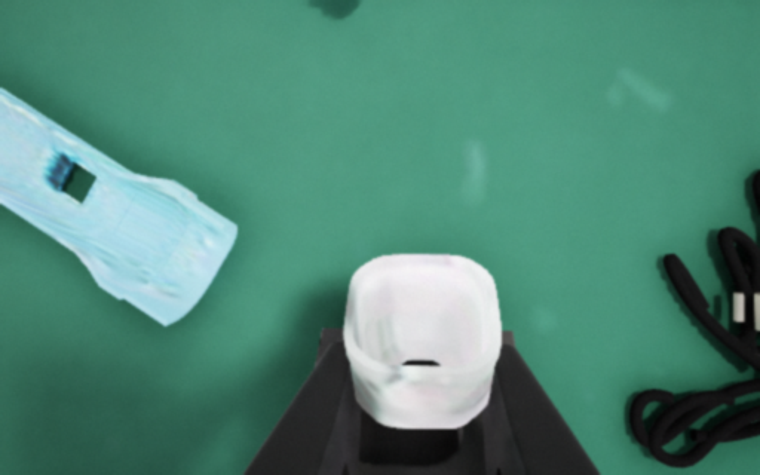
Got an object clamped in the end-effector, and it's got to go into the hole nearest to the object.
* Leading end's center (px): (421, 379)
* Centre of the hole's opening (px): (400, 409)
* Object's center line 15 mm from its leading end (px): (421, 315)
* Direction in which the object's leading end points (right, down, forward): [0.05, 0.73, 0.68]
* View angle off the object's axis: 33°
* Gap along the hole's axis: 1.09 cm
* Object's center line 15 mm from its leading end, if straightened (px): (422, 304)
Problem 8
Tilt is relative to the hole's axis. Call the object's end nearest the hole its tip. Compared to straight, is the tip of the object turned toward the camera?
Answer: No
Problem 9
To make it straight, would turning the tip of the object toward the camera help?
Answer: Yes
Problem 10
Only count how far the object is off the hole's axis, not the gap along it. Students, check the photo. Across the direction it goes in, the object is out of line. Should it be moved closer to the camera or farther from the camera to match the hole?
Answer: Farther
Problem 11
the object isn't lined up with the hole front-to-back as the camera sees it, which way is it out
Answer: forward, toward the camera
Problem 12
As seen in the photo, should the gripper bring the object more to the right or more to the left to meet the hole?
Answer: It should bring it more to the left.
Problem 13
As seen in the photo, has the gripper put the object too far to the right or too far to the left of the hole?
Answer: It has put it too far to the right.
